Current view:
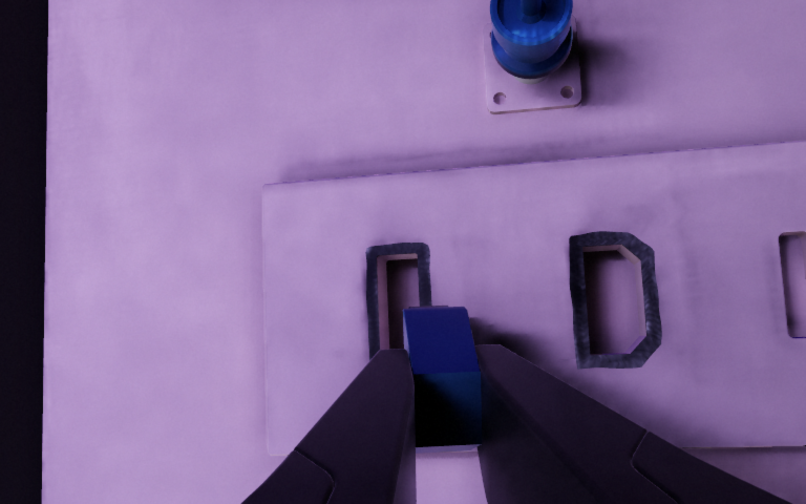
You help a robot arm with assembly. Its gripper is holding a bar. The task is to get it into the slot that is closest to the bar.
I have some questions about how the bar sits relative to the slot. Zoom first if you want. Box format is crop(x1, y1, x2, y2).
crop(350, 174, 680, 504)
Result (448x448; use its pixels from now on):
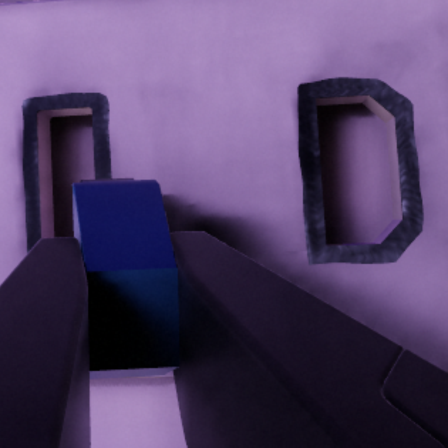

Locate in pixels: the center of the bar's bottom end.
[109, 254]

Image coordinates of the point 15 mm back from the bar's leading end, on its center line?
[121, 289]

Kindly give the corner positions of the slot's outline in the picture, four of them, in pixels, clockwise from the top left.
[35, 109], [92, 106], [99, 257], [41, 259]

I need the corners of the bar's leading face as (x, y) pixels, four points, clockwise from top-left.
[80, 179], [133, 177], [137, 328], [85, 330]

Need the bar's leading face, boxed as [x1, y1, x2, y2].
[80, 177, 137, 330]

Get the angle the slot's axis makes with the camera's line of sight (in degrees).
10

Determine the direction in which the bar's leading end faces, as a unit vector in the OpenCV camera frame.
[-0.05, -0.10, 0.99]

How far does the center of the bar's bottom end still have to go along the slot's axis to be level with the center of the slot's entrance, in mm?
Hard to tell when looking along the axis: probably 5 to 19 mm. A look from the side would help.

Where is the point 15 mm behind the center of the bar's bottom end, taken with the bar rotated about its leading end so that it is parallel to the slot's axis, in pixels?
[89, 259]

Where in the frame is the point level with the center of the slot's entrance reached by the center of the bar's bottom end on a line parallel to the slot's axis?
[117, 252]

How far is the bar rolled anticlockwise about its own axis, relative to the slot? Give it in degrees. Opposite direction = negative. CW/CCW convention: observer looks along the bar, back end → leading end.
-1

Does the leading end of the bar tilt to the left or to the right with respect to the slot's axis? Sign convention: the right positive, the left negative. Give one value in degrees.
-13

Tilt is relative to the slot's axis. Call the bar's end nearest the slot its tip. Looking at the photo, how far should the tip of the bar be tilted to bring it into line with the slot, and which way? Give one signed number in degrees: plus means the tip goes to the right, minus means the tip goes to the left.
13°

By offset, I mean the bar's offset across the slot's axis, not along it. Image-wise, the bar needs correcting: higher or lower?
Higher

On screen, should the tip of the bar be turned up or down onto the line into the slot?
down

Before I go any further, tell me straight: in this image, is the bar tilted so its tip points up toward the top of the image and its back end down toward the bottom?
Yes

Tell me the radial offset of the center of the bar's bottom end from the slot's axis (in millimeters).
11.2
